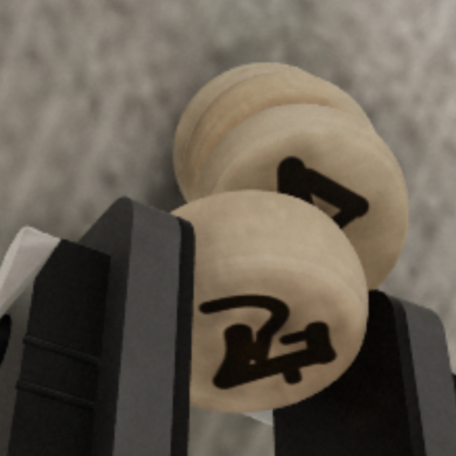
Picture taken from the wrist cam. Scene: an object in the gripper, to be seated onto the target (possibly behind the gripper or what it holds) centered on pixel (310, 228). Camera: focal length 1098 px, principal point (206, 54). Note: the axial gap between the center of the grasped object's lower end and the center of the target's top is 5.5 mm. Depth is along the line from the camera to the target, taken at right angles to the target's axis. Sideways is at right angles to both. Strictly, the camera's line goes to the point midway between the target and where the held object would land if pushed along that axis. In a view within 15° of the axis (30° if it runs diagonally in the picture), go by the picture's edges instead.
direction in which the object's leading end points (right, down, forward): [-0.07, -0.59, 0.80]
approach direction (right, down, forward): [-0.11, -0.22, 0.97]
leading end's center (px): (239, 263)
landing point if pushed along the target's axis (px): (232, 243)
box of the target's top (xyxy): [208, 129, 410, 323]
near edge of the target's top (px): (271, 138)
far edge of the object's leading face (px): (278, 327)
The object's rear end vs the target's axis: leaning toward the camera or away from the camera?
away
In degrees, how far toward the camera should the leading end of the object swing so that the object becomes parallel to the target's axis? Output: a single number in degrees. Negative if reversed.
-21.0
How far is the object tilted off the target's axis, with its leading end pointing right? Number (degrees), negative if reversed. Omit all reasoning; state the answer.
10.8
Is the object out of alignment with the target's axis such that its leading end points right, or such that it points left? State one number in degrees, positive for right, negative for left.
10.8
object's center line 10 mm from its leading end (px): (249, 337)
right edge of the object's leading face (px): (345, 232)
